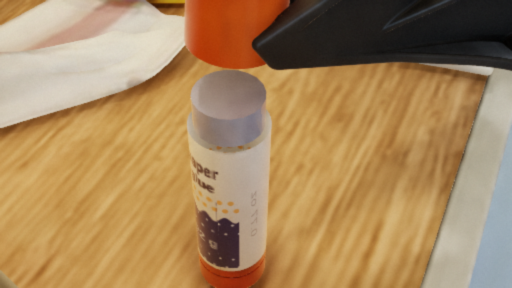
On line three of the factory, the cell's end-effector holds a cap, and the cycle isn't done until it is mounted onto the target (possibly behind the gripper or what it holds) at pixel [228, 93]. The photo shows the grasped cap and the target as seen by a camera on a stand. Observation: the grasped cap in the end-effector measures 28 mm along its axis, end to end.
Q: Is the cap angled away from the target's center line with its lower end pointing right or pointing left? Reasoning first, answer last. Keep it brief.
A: Lower end at [233, 40]
10 mm back along its center line: [236, 7]
If it were straight, that would be at [233, 8]
The difference has a component of 3.2 px right
At about 3.87 px/mm, that's 3.2 / 3.87 = 0.8 mm
Its back end leans asin(0.8 / 10) = 5° that way, so its lower end points left
Final answer: Left
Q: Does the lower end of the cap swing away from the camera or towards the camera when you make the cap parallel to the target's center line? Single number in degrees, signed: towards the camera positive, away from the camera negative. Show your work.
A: If it were straight, the cap would be seen about 54° from end-on
It's seen about 57° from end-on
Its back end leans 57 - 54 = 3° away from the camera, so its lower end points towards the camera
Final answer: -3
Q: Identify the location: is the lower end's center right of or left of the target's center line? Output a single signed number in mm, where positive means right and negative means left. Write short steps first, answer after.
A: Lower end at [233, 40], target at [228, 93]
Gap along the axis ≈ 18.1 mm
Pushed straight on, it lands at [234, 91]
Its miss has a component of 6.5 px right
Scale that way ≈ 3.47 px/mm
Offset = 6.5 / 3.47 = 1.9 mm
Final answer: 1.9
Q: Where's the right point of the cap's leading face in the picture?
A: [283, 43]
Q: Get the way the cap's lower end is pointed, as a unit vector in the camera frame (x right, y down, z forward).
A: [-0.09, 0.74, 0.67]
